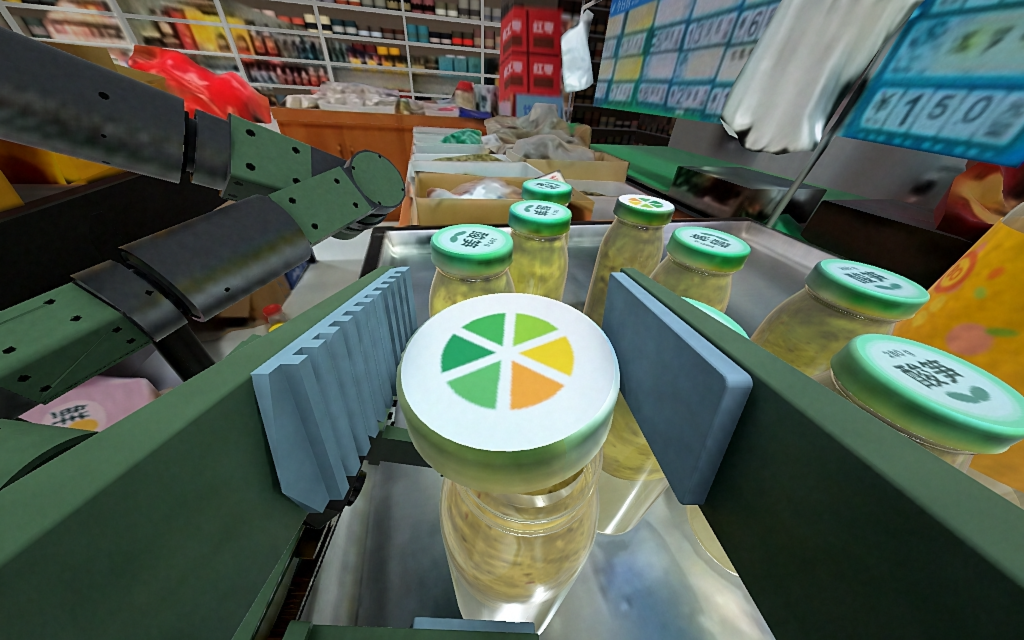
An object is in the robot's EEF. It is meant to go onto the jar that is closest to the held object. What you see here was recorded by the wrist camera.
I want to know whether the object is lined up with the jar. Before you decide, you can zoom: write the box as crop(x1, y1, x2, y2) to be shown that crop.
crop(370, 230, 700, 560)
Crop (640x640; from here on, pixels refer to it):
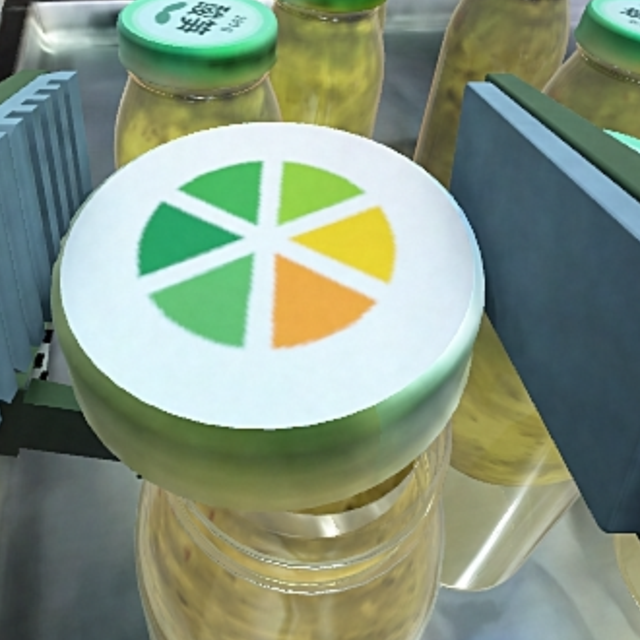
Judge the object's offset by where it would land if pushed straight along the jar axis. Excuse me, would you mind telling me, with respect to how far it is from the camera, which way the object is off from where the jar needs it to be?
Too near the camera
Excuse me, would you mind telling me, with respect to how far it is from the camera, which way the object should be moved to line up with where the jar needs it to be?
Farther from the camera
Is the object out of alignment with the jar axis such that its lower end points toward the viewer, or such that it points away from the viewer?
away
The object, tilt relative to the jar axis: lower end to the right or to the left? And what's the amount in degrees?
3.9° right
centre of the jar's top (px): (308, 381)
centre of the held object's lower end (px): (269, 304)
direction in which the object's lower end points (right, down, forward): [0.02, 0.77, 0.63]
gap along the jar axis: 19.3 mm
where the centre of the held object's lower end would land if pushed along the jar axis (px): (263, 387)
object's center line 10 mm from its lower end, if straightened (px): (273, 250)
